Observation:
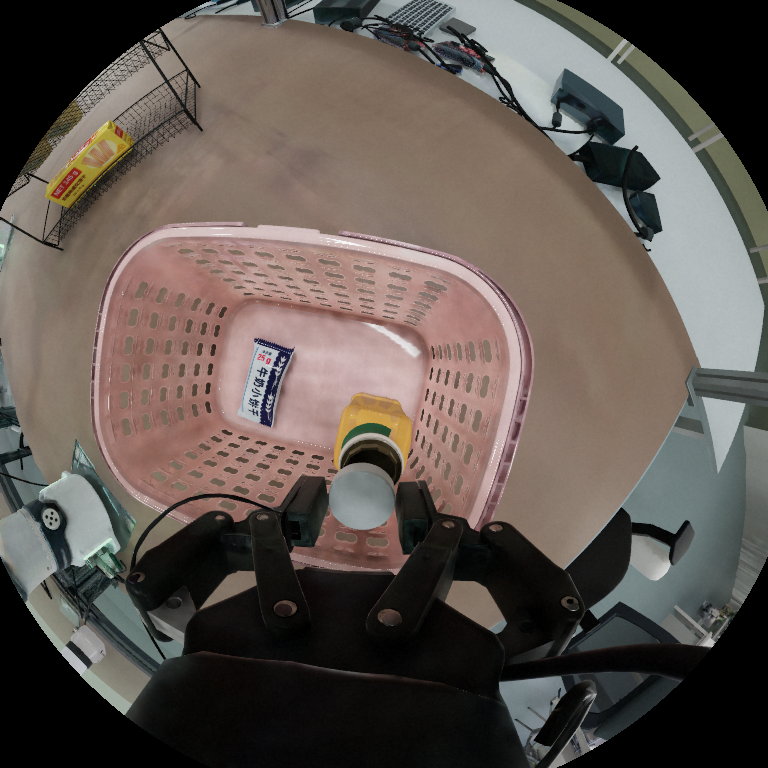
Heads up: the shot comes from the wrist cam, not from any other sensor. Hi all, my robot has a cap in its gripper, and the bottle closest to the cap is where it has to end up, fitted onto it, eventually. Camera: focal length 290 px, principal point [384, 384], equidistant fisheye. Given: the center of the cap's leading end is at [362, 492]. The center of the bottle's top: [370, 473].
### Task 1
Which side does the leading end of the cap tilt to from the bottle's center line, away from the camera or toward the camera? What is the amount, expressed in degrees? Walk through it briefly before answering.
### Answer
Leading end at [362, 492]
10 mm back along its center line: [361, 500]
If it were straight, that would be at [361, 500]
The difference has a component of 0.5 px toward the camera
At about 1.54 px/mm, that's 0.5 / 1.54 = 0.3 mm
Its tail end leans asin(0.3 / 10) = 2° that way, so its leading end points away from the camera
Answer: away, 2°

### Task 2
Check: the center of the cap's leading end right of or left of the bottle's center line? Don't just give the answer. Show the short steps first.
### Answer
Leading end at [362, 492], bottle at [370, 473]
Gap along the axis ≈ 3.2 mm
Pushed straight on, it lands at [362, 490]
Its miss has a component of 6.6 px left
Scale that way ≈ 1.68 px/mm
Offset = 6.6 / 1.68 = 3.9 mm
Answer: left

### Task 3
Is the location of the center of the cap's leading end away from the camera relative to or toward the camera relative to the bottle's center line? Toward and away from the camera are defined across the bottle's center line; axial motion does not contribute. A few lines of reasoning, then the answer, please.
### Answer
Leading end at [362, 492], bottle at [370, 473]
Gap along the axis ≈ 3.2 mm
Pushed straight on, it lands at [362, 490]
Its miss has a component of 17.8 px away from the camera
Scale that way ≈ 1.5 px/mm
Offset = 17.8 / 1.5 = 11.9 mm
Answer: away

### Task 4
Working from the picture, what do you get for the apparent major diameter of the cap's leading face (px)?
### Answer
65 px

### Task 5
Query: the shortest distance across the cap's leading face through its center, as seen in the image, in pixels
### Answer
58 px

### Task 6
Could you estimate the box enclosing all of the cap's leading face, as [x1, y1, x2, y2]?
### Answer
[330, 462, 395, 520]

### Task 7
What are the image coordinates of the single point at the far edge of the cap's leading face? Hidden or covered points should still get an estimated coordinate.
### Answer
[360, 520]

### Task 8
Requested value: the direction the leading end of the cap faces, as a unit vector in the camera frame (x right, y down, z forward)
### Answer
[-0.02, -0.05, 1.00]

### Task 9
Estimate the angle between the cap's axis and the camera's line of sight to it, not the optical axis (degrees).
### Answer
24°

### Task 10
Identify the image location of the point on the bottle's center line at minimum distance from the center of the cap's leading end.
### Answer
[370, 475]
